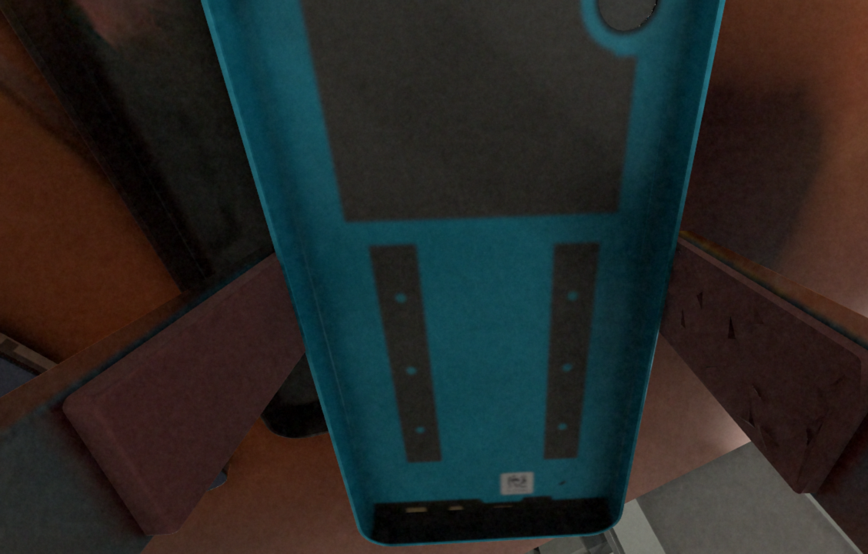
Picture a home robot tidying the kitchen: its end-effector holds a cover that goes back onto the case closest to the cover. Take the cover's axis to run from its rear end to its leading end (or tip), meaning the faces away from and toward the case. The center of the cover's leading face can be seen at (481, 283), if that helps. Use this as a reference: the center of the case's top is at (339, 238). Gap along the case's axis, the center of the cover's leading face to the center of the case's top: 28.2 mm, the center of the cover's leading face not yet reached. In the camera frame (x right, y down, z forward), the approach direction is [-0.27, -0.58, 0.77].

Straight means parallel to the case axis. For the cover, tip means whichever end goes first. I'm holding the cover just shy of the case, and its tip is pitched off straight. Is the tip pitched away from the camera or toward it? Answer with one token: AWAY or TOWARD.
AWAY

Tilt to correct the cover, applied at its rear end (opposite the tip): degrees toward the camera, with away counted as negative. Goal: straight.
-12°

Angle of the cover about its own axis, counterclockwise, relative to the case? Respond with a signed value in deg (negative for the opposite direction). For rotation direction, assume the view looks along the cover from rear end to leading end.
1

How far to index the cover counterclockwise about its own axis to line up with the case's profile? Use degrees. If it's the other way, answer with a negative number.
-1

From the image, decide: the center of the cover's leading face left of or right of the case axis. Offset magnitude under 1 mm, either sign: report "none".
Right

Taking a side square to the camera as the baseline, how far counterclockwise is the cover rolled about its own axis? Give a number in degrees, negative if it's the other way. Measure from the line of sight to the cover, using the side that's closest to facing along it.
1

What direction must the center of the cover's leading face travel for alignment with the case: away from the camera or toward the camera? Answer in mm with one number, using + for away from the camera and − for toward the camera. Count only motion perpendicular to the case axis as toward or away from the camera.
0.0

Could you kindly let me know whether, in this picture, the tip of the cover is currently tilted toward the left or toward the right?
The tip is tilted toward the right.

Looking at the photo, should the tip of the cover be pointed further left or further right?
It should be pointed further left.

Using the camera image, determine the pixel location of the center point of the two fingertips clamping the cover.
(481, 289)

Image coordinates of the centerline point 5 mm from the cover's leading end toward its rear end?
(481, 293)

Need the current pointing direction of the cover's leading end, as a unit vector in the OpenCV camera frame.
[-0.04, -0.42, 0.90]

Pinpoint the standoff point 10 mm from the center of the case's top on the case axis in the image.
(337, 259)

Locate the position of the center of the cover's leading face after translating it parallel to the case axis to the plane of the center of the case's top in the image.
(456, 224)

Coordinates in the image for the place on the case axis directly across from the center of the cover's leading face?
(332, 307)
